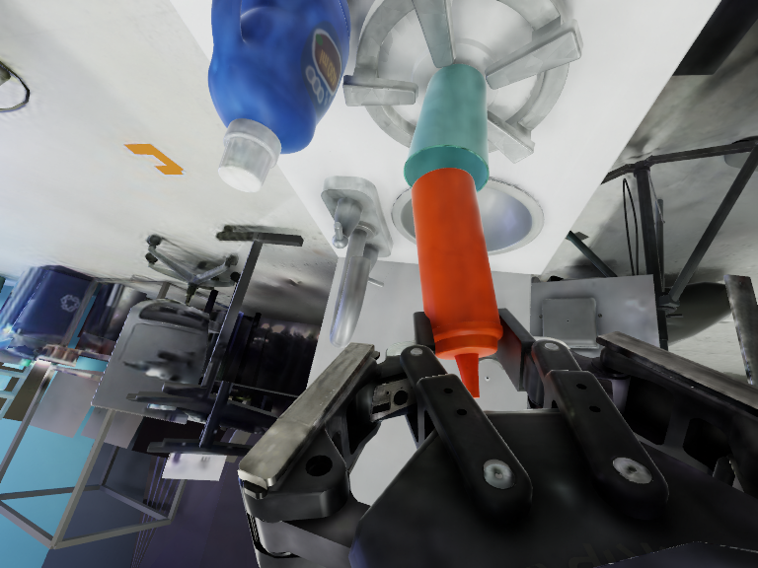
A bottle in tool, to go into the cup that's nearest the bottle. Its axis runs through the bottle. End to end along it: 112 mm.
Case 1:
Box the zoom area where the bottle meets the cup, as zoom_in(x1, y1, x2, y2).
zoom_in(210, 110, 540, 440)
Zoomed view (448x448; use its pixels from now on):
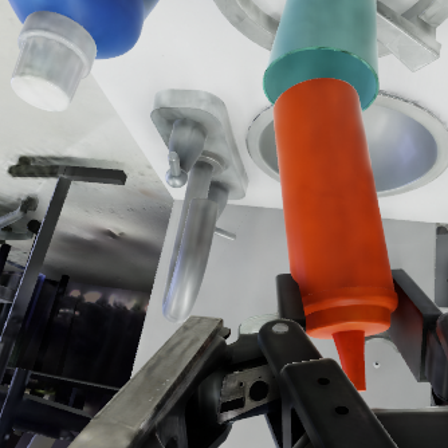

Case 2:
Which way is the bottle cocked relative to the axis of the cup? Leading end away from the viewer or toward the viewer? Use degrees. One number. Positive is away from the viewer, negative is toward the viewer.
3

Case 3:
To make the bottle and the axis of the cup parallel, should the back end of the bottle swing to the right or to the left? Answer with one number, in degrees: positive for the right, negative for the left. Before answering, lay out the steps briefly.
Leading end at [315, 106]
50 mm back along its center line: [331, 215]
If it were straight, that would be at [299, 217]
The difference has a component of 30.9 px to the right
At about 2.73 px/mm, that's 30.9 / 2.73 = 11.3 mm
Its back end leans asin(11.3 / 50) = 13° that way, so its leading end points to the left
=> -13

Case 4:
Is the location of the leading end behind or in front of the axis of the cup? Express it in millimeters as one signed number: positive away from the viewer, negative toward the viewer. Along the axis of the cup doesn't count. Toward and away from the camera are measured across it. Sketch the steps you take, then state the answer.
Leading end at [315, 106], cup at [319, 88]
Gap along the axis ≈ 11.0 mm
Pushed straight in, it lands at [318, 84]
Its miss has a component of 4.5 px toward the viewer
Scale that way ≈ 1.56 px/mm
Offset = 4.5 / 1.56 = 2.9 mm
=> -2.9

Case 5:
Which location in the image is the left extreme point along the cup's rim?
[264, 84]

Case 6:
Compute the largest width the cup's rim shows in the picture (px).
111 px

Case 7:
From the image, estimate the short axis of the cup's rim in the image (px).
72 px

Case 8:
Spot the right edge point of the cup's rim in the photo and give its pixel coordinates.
[375, 94]

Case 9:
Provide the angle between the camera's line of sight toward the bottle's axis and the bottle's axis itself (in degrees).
52°

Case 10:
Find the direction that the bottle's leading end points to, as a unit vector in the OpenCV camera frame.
[-0.04, -0.92, 0.40]
